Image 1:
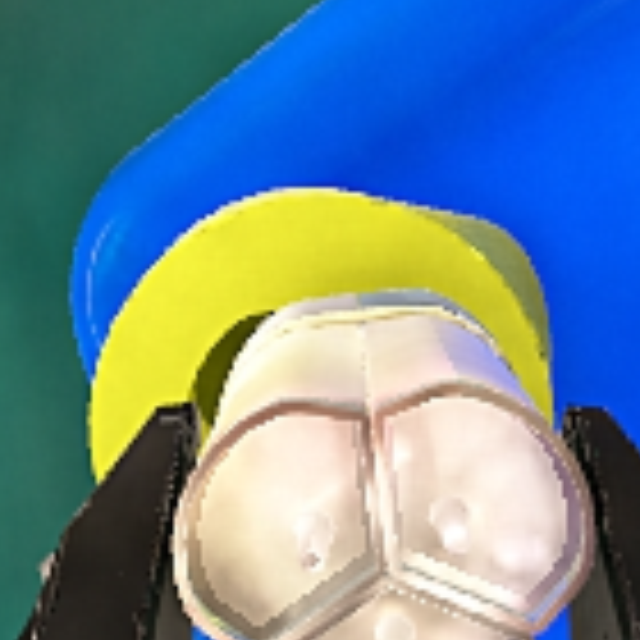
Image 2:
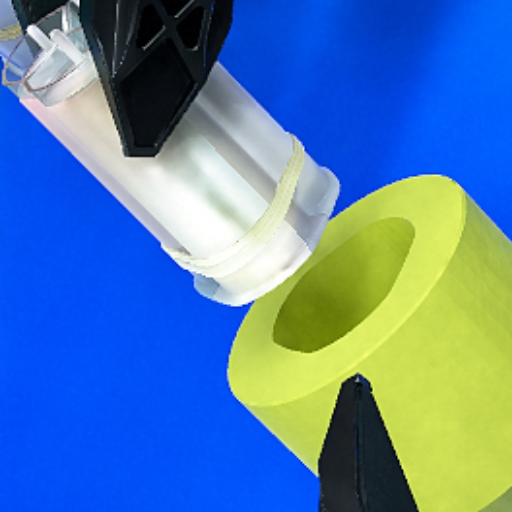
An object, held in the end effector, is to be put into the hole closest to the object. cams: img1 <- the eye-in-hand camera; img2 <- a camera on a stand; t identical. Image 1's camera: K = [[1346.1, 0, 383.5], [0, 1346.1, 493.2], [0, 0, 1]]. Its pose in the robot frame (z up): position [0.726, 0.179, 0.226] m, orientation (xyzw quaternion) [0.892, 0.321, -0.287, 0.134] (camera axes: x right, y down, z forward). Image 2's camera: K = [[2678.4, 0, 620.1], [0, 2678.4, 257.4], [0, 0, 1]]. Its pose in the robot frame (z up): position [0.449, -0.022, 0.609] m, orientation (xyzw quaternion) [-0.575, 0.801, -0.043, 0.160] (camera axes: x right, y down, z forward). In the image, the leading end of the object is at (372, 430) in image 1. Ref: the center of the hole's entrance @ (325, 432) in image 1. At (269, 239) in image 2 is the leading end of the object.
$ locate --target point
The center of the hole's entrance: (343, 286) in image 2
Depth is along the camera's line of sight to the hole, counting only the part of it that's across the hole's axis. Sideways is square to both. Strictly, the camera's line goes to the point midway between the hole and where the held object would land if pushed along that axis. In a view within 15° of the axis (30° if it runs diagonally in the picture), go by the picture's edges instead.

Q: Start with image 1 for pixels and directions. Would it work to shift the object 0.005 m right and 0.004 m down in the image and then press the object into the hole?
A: No. That move goes the wrong way. Swing the object's back end 4° right, pivoting on its leading end. Move the object 0.005 m left and 0.004 m down in the image. Then guide it straight in.
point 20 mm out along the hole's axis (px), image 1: (334, 463)
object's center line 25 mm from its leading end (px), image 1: (376, 472)
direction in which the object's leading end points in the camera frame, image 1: [-0.03, -0.23, 0.97]
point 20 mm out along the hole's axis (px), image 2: (282, 223)
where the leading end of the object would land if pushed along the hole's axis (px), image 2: (323, 293)
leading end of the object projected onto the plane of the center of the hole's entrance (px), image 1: (360, 405)
